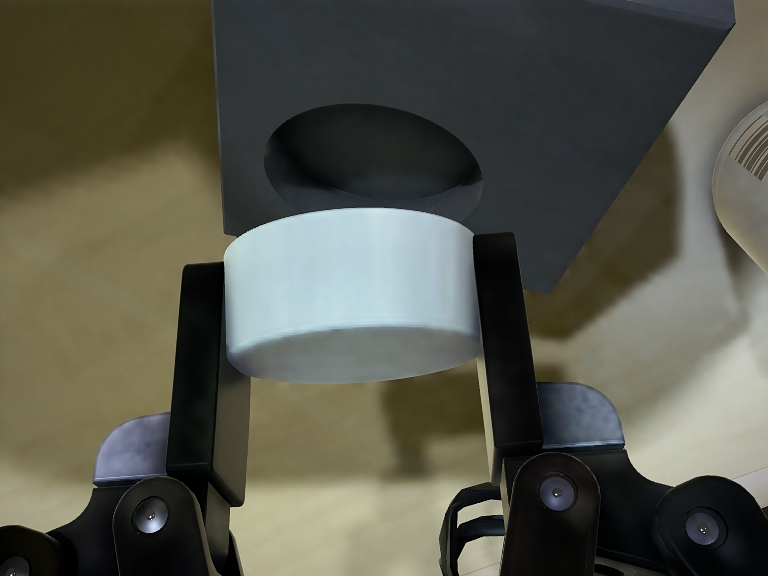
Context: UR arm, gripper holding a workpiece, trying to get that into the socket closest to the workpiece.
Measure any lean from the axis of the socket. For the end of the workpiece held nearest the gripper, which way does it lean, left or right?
right
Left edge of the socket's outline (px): (263, 160)
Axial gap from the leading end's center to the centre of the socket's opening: 27.1 mm
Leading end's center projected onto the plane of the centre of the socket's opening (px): (373, 136)
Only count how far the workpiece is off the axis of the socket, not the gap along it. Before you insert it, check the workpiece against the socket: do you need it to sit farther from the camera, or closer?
Farther
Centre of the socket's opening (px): (372, 179)
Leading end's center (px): (352, 256)
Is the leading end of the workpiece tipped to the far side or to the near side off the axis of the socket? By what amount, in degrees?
Near side, 11°
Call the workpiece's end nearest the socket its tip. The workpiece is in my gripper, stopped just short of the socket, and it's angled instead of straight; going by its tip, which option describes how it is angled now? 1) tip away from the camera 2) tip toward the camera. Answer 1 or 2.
2
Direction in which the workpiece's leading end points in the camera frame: [-0.07, -0.95, 0.30]
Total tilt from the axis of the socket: 16°
